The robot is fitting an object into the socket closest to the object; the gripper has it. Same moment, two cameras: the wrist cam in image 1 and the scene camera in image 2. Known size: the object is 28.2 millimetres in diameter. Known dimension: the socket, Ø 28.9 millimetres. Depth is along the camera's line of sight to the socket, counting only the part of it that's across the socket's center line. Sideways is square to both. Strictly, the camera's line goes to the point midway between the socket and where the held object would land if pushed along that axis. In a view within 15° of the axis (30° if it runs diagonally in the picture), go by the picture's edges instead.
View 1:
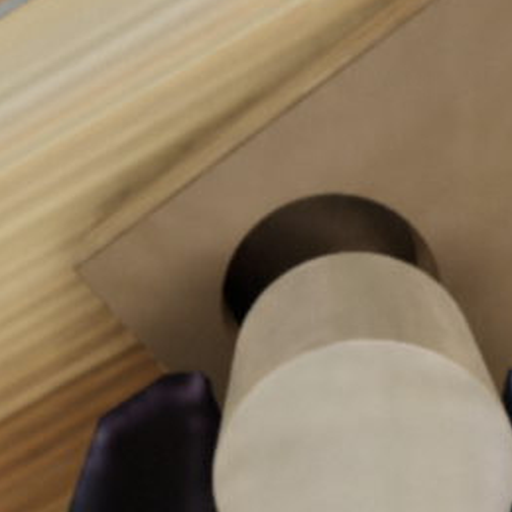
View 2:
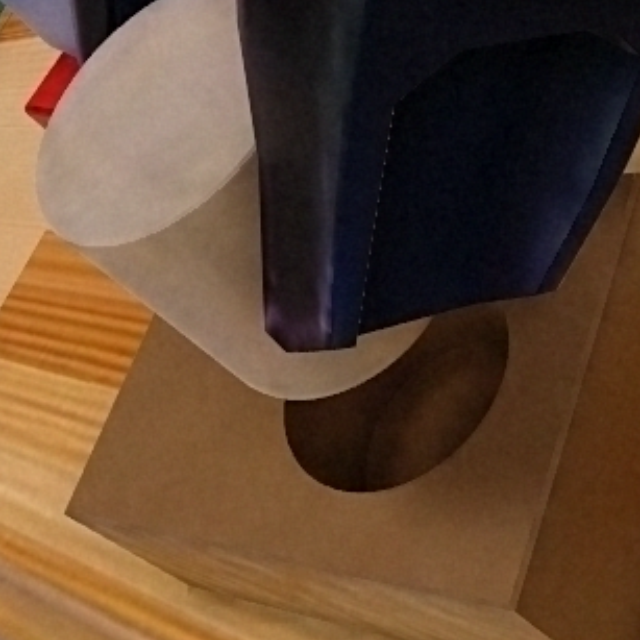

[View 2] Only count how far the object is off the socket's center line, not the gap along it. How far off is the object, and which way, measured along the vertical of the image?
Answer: 3 mm toward the top

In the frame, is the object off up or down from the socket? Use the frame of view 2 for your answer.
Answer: up

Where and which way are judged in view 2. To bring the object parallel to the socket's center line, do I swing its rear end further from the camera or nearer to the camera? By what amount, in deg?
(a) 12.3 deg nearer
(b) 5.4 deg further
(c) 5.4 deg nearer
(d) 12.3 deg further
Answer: b

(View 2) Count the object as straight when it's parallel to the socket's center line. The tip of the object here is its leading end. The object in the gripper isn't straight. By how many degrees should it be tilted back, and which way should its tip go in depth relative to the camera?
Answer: 5.4°, tip toward the camera
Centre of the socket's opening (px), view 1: (334, 305)
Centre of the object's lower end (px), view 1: (356, 367)
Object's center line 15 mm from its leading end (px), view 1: (361, 419)
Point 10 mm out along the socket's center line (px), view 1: (344, 329)
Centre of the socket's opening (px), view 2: (389, 372)
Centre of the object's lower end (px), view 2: (332, 277)
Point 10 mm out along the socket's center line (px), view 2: (339, 327)
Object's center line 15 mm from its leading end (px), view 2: (253, 198)
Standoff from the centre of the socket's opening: 15 mm
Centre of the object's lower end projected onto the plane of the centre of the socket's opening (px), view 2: (407, 348)
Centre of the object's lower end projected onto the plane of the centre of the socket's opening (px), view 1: (340, 329)
